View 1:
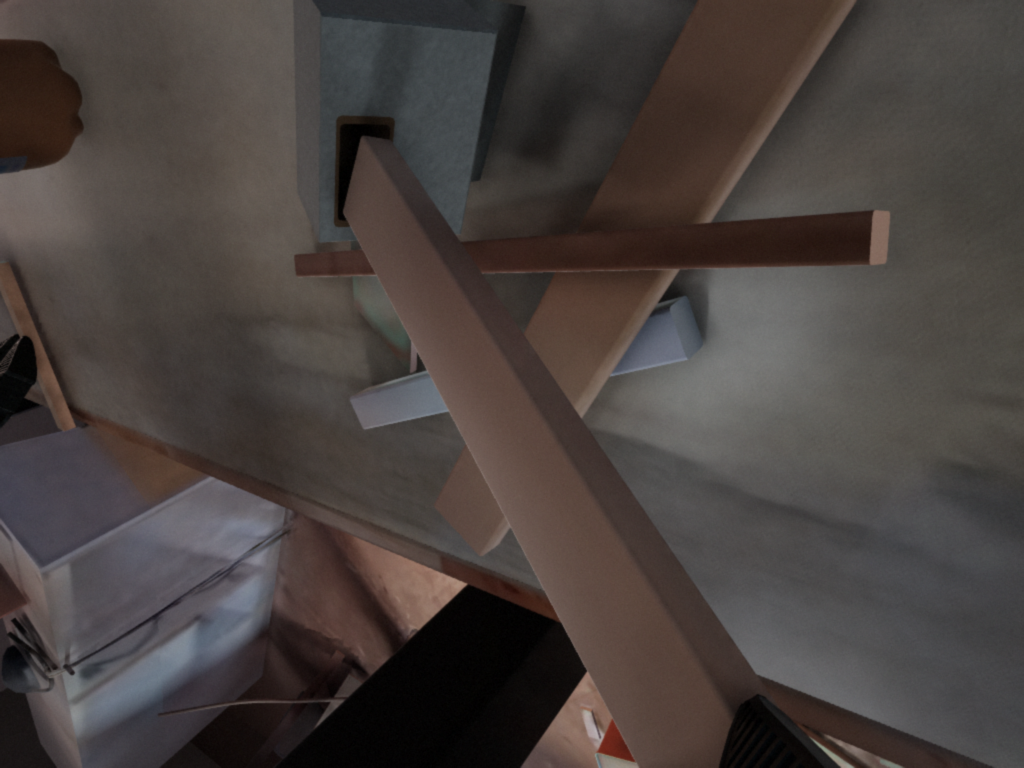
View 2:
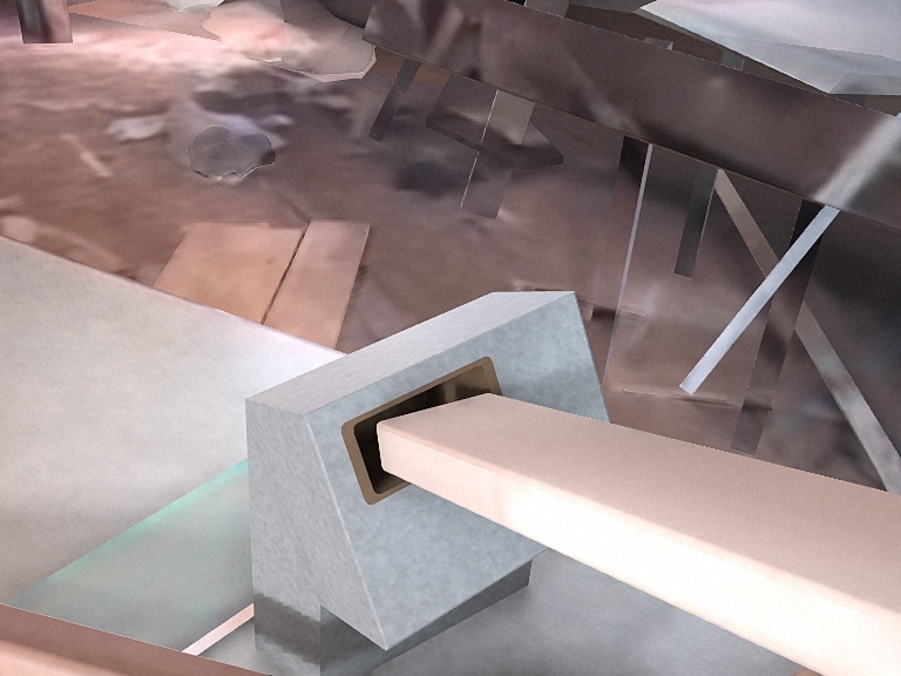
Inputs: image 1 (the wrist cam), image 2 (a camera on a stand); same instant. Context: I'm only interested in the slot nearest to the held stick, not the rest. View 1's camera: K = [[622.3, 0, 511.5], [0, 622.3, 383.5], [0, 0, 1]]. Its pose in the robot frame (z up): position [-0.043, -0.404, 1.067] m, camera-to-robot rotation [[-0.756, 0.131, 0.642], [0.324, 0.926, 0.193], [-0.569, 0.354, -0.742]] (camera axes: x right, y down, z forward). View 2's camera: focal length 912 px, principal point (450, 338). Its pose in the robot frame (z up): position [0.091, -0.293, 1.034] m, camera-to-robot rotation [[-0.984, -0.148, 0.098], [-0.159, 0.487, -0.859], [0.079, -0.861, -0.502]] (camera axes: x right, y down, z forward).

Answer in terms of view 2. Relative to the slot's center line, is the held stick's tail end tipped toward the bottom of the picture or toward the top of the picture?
Down

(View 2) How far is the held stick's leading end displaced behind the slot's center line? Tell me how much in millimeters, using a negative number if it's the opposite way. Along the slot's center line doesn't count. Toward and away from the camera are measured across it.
0.4

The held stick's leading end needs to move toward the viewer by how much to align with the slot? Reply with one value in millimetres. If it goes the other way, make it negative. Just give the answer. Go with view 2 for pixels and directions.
0.4

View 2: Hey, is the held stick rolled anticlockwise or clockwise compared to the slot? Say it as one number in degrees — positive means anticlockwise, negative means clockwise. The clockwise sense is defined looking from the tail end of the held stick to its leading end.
-10

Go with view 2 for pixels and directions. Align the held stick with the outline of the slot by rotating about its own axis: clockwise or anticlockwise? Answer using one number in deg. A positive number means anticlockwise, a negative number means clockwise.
10

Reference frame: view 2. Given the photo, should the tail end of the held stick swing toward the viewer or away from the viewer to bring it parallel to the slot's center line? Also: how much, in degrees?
1° away
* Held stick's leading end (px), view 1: (366, 178)
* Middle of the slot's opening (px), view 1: (363, 174)
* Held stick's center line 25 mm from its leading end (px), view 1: (394, 223)
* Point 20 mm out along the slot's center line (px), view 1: (382, 207)
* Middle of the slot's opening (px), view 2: (430, 427)
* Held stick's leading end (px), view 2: (439, 430)
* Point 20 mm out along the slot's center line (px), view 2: (485, 440)
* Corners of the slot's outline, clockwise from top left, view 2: (351, 425), (482, 363), (502, 429), (375, 496)
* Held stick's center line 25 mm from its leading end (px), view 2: (508, 454)
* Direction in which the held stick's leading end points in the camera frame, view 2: [-0.51, -0.08, 0.86]
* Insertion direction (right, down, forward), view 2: [-0.53, -0.04, 0.85]
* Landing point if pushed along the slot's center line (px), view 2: (432, 429)
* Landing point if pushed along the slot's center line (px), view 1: (364, 174)
